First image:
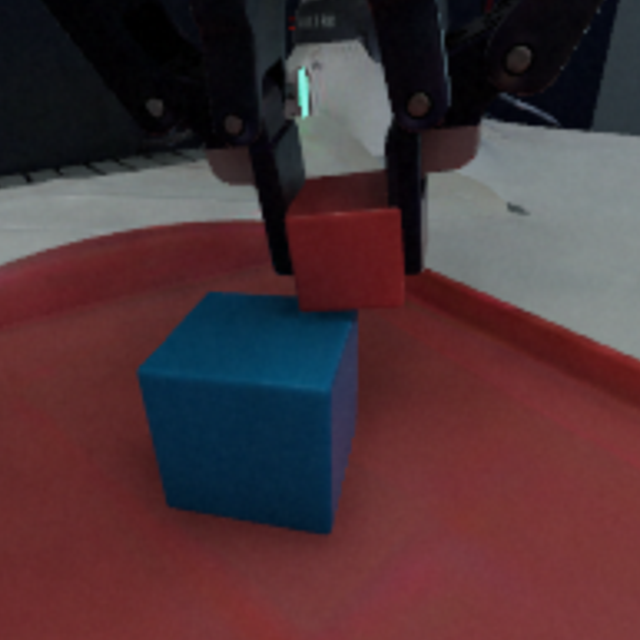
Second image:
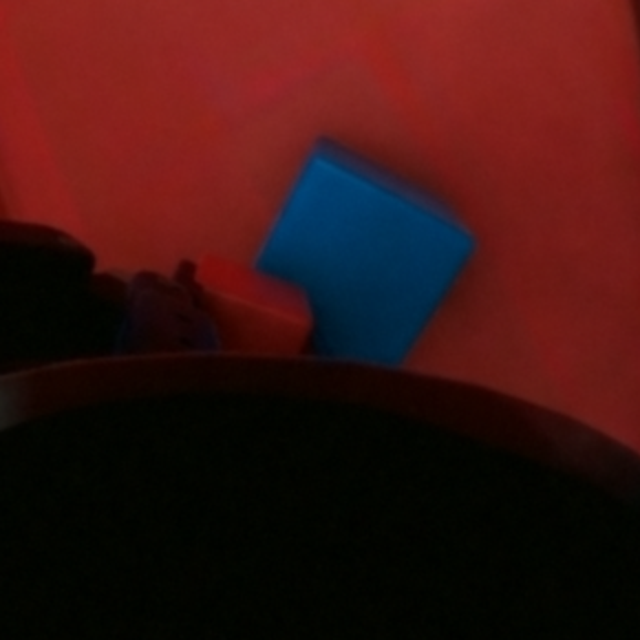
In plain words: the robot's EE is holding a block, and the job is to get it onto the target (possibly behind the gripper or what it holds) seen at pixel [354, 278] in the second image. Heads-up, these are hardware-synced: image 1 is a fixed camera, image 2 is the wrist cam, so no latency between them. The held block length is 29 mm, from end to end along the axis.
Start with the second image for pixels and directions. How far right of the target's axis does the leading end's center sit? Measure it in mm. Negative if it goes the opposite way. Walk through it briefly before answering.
Leading end at [237, 317], target at [354, 278]
Gap along the axis ≈ 4.7 mm
Pushed straight on, it lands at [239, 311]
Its miss has a component of 106.5 px left
Scale that way ≈ 3.66 px/mm
Offset = 106.5 / 3.66 = 29.1 mm
Answer: -29.1
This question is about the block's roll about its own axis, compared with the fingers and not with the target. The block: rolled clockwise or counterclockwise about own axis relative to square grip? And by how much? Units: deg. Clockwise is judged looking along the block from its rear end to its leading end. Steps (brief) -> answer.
Across its leading end, its midline runs from [186, 300] to [287, 335]
Square in the fingers, that would run from [189, 293] to [283, 341]
So it's rolled about 8° counterclockwise
Answer: counterclockwise, 8 degrees
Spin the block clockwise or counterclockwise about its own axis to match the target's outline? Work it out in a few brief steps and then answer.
Across its leading end, its midline runs from [186, 300] to [287, 335]
Matched to the target, that would run from [188, 295] to [285, 339]
So it's rolled about 5° counterclockwise
Answer: clockwise
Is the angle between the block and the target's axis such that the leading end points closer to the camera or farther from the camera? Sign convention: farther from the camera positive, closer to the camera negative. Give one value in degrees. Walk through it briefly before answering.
If it were straight, the block would be seen about 25° from end-on
It's seen about 18° from end-on
Its rear end leans 25 - 18 = 7° closer to the camera, so its leading end points farther from the camera
Answer: 7
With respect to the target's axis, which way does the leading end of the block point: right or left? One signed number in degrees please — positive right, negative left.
-6
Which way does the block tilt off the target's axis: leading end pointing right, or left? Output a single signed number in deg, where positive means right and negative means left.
-6
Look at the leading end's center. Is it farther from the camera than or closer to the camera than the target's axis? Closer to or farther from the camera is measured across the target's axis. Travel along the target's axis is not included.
farther
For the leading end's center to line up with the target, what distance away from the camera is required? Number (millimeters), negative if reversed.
-15.8
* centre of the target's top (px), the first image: [256, 330]
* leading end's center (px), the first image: [353, 285]
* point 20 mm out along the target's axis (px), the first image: [250, 262]
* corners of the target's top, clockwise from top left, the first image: [207, 289], [358, 298], [328, 389], [133, 369]
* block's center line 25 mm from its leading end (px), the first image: [345, 205]
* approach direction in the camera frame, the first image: [0.06, 0.87, 0.49]
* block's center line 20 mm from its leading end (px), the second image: [234, 343]
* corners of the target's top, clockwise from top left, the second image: [314, 153], [479, 243], [386, 387], [232, 312]
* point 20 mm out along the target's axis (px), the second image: [355, 306]
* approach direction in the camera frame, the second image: [0.11, -0.41, 0.90]
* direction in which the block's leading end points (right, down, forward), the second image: [-0.01, -0.33, 0.94]
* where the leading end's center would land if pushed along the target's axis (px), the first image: [353, 299]
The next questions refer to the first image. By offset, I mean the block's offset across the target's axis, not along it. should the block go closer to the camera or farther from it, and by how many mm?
closer to the camera, 17.4 mm
